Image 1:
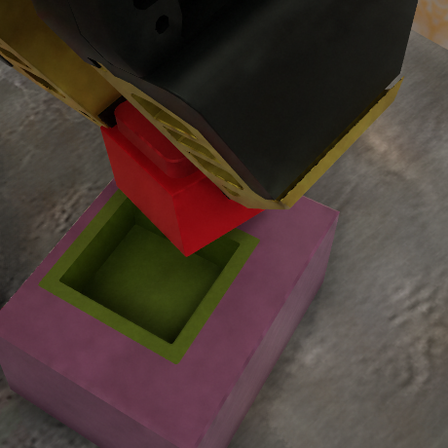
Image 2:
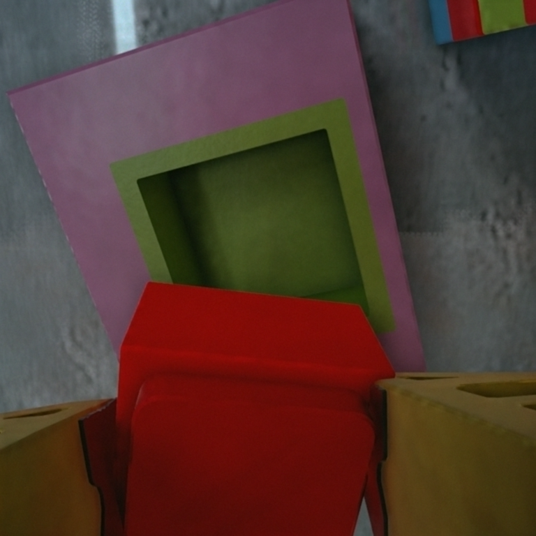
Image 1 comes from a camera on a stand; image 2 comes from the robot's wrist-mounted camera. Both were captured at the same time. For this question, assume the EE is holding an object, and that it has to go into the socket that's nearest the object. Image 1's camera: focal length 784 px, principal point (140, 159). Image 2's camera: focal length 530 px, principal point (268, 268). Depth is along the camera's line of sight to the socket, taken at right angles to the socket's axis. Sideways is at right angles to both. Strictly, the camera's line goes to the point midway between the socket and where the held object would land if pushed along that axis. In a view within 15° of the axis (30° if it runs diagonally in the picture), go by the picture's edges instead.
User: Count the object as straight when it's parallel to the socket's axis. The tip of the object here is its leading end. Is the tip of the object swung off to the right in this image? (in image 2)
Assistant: No.
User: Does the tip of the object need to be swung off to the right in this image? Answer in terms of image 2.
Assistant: Yes.
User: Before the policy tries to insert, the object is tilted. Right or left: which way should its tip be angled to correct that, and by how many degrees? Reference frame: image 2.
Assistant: Right, 11 degrees
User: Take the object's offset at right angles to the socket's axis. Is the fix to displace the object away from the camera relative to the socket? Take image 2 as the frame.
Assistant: No
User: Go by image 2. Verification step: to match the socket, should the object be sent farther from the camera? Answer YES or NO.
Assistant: NO
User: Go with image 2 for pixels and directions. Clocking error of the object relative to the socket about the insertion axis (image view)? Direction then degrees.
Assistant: CW 24 deg
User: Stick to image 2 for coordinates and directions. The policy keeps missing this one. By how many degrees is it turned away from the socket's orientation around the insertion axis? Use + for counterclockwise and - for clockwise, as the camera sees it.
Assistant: -24°
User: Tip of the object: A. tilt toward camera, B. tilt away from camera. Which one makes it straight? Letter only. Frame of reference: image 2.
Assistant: A
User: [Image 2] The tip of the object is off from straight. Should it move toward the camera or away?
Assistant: toward
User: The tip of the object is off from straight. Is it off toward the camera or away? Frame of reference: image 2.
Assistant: away
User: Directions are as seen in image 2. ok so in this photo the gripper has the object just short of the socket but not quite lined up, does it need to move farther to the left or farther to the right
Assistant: farther to the left
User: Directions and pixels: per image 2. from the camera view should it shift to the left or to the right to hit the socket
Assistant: to the left
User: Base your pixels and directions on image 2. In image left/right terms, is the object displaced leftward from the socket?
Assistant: No
